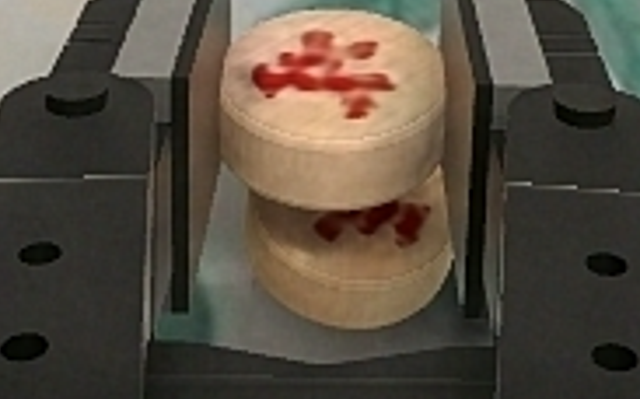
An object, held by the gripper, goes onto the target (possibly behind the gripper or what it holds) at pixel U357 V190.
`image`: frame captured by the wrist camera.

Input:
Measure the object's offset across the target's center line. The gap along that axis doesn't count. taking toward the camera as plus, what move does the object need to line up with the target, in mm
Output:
-4 mm
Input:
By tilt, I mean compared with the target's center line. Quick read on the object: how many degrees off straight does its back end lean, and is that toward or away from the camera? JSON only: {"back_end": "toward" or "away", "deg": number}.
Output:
{"back_end": "away", "deg": 10}
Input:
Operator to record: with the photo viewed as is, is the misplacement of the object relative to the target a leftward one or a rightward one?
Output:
Leftward
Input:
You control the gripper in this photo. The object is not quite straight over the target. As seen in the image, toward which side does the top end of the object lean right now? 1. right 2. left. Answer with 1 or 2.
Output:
2
